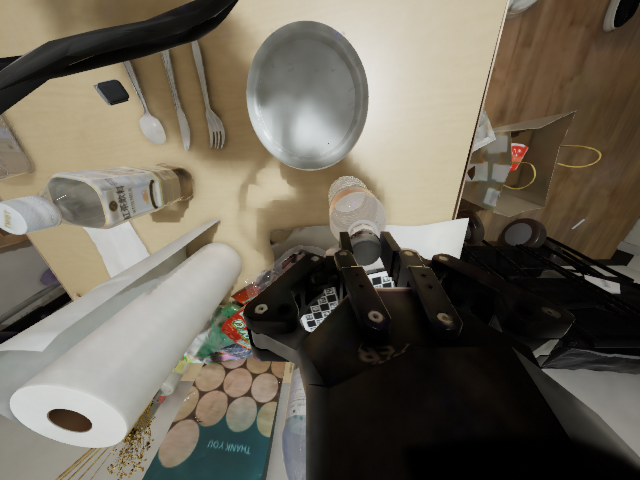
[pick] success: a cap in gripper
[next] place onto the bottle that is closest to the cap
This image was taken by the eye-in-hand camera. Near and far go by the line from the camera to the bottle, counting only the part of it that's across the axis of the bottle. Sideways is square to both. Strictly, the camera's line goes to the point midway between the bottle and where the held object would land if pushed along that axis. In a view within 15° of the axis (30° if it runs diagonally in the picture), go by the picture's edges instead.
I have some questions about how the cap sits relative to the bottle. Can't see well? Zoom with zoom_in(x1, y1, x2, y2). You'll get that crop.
zoom_in(320, 200, 420, 300)
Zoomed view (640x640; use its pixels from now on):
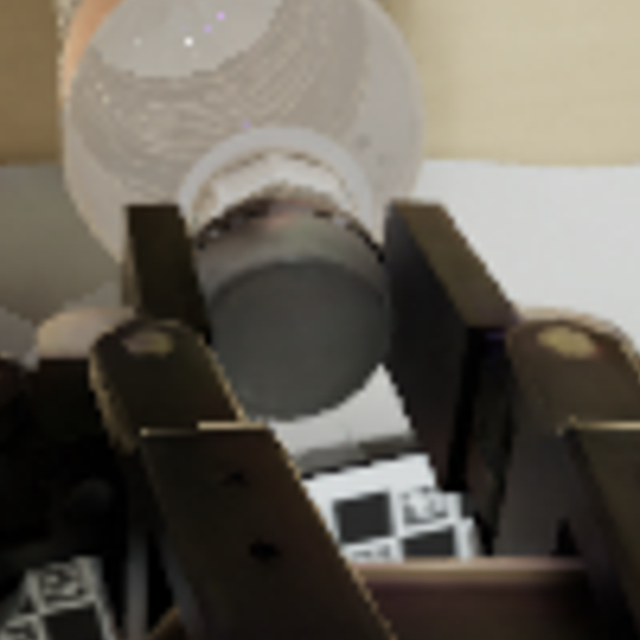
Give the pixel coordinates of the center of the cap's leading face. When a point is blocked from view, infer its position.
(276, 295)
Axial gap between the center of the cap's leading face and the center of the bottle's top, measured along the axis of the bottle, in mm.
19 mm
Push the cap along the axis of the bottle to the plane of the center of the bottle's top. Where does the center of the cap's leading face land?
(255, 238)
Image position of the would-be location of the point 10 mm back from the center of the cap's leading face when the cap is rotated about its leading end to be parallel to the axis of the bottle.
(289, 330)
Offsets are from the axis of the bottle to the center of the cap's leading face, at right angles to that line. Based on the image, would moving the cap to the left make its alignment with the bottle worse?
Yes
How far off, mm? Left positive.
3 mm
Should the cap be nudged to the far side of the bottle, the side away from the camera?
Yes
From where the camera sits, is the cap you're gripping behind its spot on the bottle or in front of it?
In front
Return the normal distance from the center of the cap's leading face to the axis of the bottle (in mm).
4 mm
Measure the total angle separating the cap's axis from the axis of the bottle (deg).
5°
